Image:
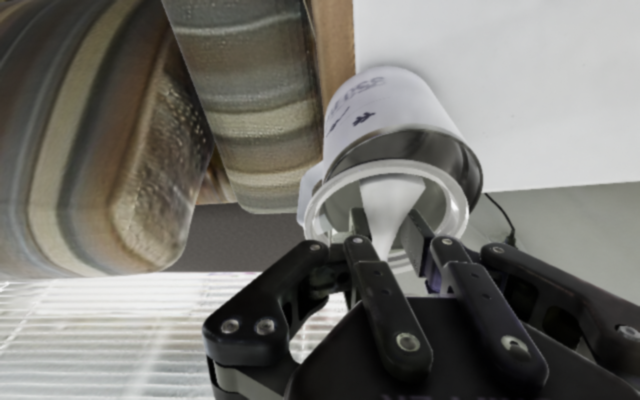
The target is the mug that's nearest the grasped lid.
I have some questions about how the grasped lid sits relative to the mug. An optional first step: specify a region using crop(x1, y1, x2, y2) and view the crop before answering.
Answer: crop(240, 40, 540, 340)
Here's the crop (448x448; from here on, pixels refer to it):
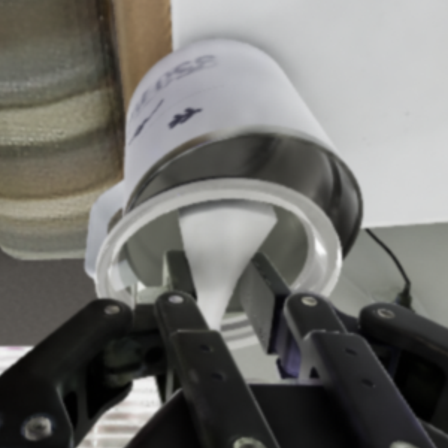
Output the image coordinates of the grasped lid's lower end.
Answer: (210, 263)
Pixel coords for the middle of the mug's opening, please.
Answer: (238, 239)
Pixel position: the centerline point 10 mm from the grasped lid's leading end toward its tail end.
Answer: (214, 282)
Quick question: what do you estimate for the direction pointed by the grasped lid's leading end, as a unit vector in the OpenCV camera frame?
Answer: [0.02, -0.68, 0.73]
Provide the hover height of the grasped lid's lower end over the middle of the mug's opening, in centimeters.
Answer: 0.20 cm
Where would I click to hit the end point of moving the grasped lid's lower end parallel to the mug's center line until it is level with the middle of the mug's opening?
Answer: (210, 260)
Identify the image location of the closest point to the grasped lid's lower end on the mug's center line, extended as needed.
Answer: (239, 242)
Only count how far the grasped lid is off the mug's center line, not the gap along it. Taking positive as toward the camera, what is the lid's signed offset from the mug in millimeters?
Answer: -8.2 mm
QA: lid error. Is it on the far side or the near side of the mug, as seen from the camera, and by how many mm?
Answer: Far side, 8.2 mm
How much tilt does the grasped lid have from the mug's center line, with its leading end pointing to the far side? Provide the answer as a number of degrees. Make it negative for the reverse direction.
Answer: -1
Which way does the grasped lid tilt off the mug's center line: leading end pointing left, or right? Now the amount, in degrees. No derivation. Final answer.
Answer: Left, 1°
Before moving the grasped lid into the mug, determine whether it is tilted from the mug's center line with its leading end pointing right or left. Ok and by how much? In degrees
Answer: Left, 1°
